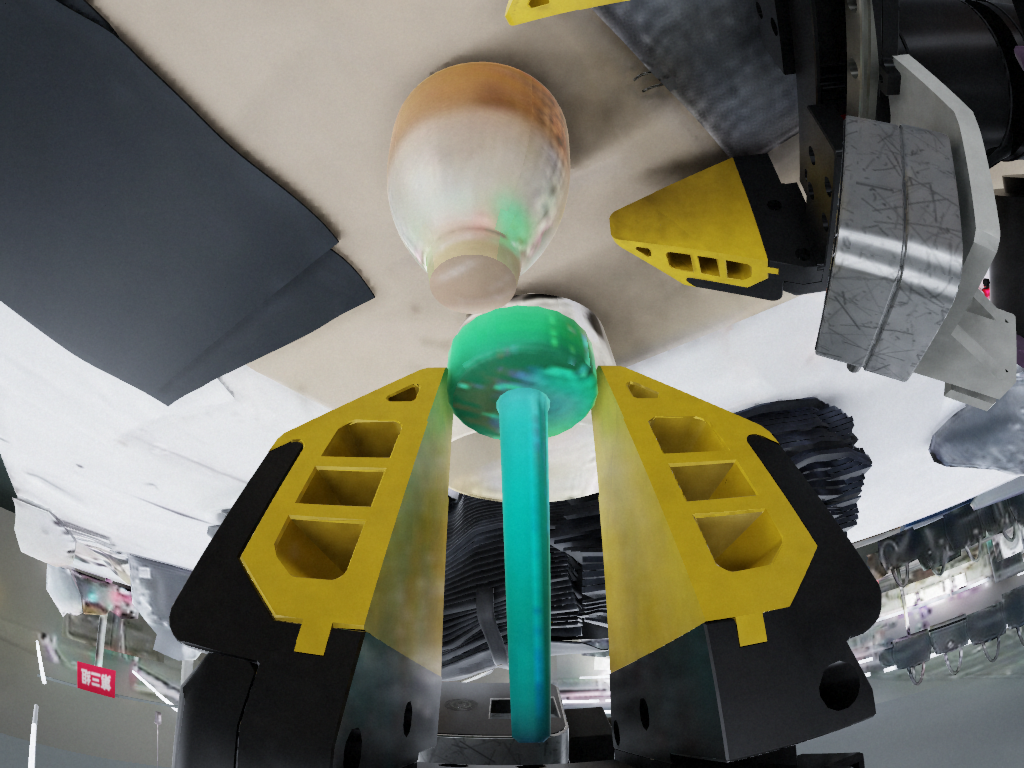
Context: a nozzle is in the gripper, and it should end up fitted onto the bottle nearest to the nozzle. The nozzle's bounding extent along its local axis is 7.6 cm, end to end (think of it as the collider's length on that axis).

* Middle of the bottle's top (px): [473, 286]
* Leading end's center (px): [520, 358]
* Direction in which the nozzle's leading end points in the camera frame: [-0.02, -0.76, 0.65]
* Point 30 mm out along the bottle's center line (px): [469, 377]
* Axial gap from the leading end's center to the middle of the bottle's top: 31.4 mm
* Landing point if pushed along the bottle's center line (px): [517, 260]
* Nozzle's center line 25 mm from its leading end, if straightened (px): [524, 464]

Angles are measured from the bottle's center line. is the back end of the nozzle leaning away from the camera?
no

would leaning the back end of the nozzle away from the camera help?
yes

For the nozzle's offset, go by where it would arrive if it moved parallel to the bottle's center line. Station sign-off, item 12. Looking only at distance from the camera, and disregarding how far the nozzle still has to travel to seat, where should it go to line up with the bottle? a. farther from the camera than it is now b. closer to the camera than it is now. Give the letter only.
a

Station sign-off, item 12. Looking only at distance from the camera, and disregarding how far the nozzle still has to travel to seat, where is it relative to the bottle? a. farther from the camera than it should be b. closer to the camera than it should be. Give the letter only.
b
